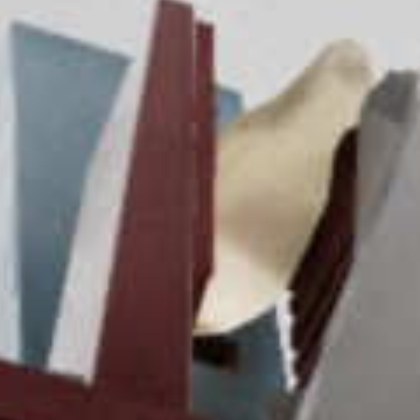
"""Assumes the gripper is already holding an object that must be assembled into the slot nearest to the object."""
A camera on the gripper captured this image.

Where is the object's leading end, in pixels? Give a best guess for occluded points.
(186, 325)
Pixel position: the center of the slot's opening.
(160, 335)
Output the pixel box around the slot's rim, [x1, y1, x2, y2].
[78, 298, 241, 373]
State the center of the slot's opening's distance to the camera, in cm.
20.3 cm
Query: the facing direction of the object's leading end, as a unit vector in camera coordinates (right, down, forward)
[-0.45, 0.74, 0.50]
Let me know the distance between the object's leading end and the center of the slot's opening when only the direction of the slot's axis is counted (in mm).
2 mm
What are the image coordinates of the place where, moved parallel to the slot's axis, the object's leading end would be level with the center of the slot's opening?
(179, 336)
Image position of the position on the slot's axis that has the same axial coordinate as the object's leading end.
(166, 324)
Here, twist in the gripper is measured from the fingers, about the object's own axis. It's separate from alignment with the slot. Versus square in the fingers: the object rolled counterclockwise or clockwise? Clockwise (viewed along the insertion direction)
Counterclockwise
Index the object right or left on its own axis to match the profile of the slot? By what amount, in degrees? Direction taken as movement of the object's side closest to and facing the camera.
Left, 5 deg
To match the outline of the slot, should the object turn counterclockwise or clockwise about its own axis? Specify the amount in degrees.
Clockwise, 5 deg
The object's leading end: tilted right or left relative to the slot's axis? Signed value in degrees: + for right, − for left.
-1
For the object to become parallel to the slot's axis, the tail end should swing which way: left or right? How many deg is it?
Left, 1 deg
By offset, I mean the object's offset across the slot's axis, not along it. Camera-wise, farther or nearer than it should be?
Farther
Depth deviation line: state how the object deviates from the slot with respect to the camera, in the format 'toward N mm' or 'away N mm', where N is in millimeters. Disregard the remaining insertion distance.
away 2 mm
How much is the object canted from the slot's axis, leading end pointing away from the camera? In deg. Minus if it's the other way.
-8
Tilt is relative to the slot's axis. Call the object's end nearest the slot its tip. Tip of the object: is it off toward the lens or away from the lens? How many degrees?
Toward the lens, 8°
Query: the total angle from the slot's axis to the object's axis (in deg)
8 deg
